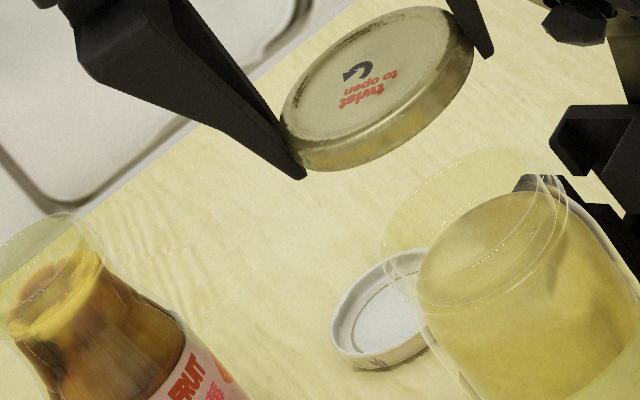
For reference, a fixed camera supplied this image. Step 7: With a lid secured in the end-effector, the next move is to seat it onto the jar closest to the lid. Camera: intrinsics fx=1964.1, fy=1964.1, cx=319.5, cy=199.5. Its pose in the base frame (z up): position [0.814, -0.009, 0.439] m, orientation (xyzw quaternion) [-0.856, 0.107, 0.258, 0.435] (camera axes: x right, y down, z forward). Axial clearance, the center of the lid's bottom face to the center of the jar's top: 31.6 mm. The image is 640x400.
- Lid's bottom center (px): [381, 97]
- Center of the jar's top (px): [459, 212]
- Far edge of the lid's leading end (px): [353, 58]
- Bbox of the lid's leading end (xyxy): [291, 24, 475, 173]
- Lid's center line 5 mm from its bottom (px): [372, 83]
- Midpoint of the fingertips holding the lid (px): [391, 108]
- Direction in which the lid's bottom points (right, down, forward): [0.53, 0.69, 0.49]
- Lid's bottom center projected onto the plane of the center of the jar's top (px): [442, 181]
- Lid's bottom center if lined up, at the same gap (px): [397, 126]
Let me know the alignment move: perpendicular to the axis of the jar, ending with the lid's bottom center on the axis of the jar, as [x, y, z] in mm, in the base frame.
[4.9, -17.1, 0.0]
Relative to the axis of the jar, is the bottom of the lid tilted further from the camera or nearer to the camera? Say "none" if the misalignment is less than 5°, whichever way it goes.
none
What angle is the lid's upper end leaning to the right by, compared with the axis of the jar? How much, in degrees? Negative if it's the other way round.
0
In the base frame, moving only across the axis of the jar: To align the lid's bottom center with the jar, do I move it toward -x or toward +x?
+x
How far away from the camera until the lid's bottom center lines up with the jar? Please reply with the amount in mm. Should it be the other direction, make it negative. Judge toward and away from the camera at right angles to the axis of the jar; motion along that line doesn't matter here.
-17.7
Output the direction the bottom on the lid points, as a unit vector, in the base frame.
[-0.01, 0.00, -1.00]
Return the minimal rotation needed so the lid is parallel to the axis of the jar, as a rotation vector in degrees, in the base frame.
[0, 0, 0]
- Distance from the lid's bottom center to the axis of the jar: 17.8 mm
